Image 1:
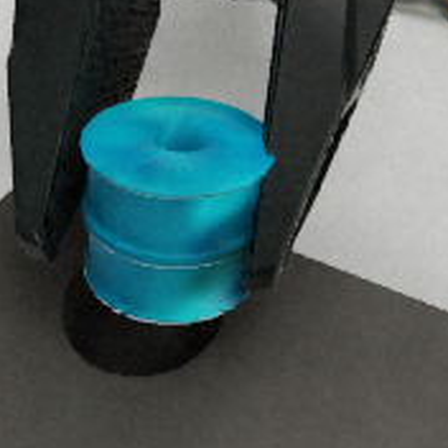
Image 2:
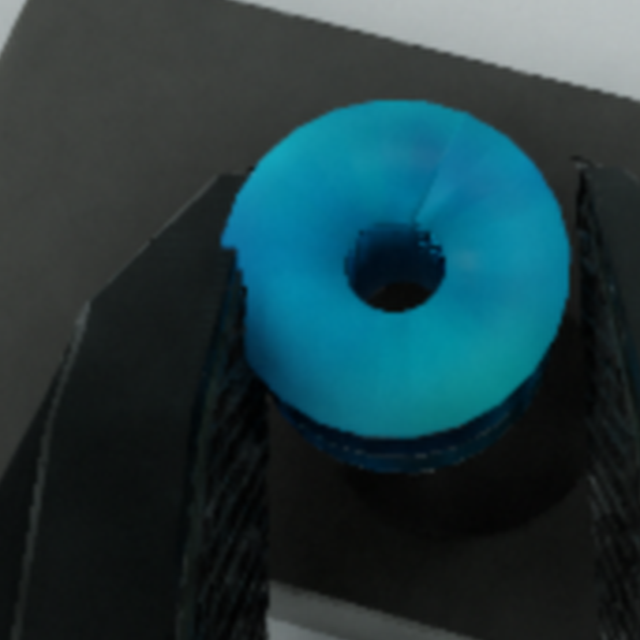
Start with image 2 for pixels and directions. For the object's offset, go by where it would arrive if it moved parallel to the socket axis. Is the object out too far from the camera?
Yes
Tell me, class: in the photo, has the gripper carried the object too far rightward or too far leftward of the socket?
It has carried it too far leftward.
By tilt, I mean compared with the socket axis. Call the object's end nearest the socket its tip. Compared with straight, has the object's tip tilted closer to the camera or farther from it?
Farther from the camera.
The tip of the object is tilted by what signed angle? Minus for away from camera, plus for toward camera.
-9.7°
